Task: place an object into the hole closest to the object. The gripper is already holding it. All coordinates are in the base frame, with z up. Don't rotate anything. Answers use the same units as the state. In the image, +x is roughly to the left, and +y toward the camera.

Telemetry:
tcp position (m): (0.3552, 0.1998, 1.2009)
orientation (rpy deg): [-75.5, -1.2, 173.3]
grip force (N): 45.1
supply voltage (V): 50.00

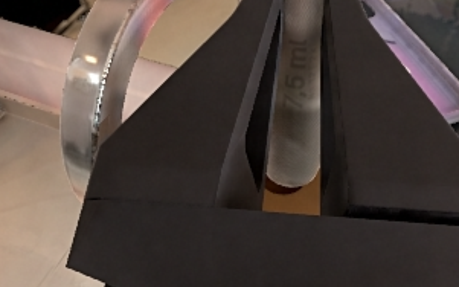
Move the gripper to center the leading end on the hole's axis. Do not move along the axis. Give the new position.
(0.3574, 0.1840, 1.2009)

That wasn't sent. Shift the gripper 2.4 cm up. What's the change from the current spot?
(0.0000, 0.0000, 0.0240)
